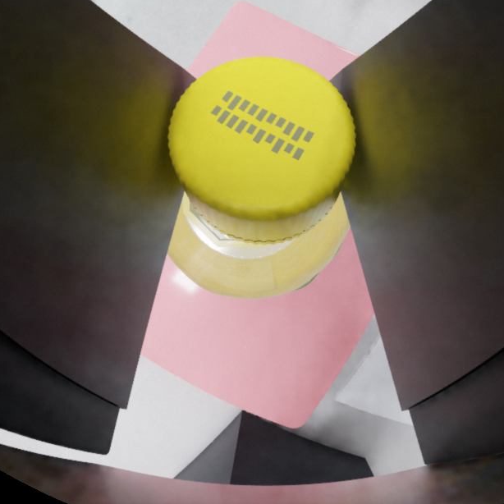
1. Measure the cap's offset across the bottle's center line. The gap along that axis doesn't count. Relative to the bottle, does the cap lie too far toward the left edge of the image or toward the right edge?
It lies too far toward the right edge.
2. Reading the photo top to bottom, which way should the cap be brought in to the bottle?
Toward the bottom
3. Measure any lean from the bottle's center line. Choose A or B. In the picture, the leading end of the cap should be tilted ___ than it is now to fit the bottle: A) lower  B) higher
B
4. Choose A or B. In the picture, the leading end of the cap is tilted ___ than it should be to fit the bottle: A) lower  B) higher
A
